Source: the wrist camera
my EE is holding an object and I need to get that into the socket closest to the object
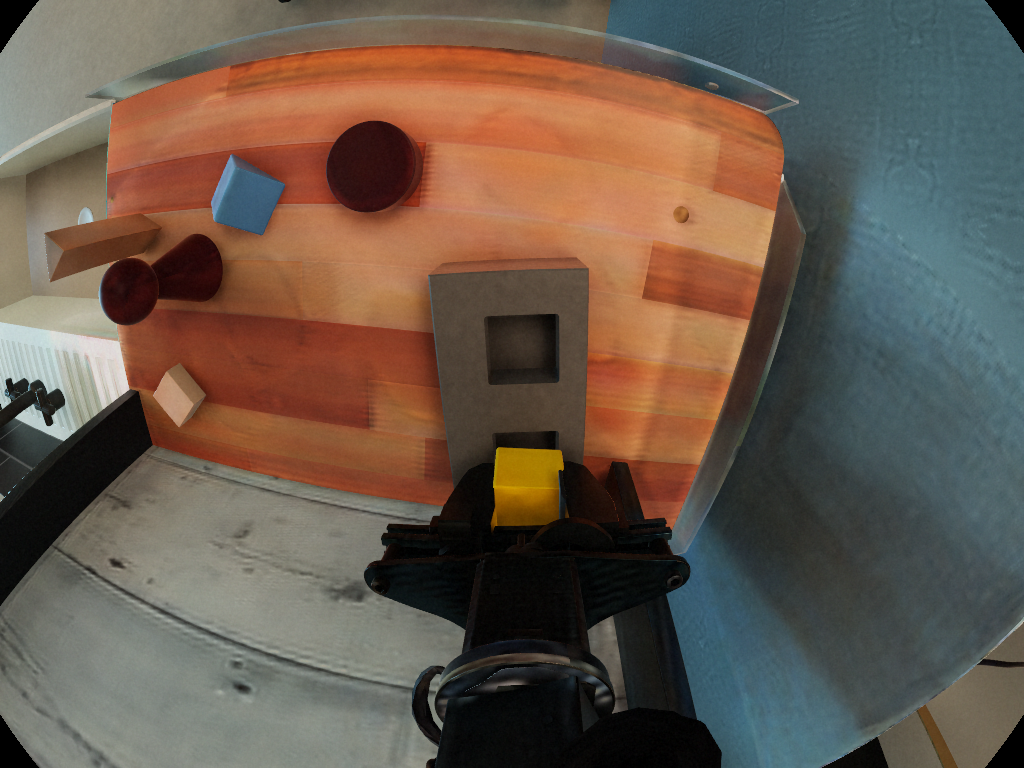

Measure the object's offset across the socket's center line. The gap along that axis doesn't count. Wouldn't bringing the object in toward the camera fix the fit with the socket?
Yes

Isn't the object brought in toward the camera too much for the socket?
No

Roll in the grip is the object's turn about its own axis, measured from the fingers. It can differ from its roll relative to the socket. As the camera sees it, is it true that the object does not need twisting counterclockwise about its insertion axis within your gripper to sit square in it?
No

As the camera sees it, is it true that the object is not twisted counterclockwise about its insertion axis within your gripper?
Yes

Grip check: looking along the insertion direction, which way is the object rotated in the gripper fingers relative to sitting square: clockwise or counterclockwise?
Clockwise

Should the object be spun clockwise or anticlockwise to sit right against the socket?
anticlockwise
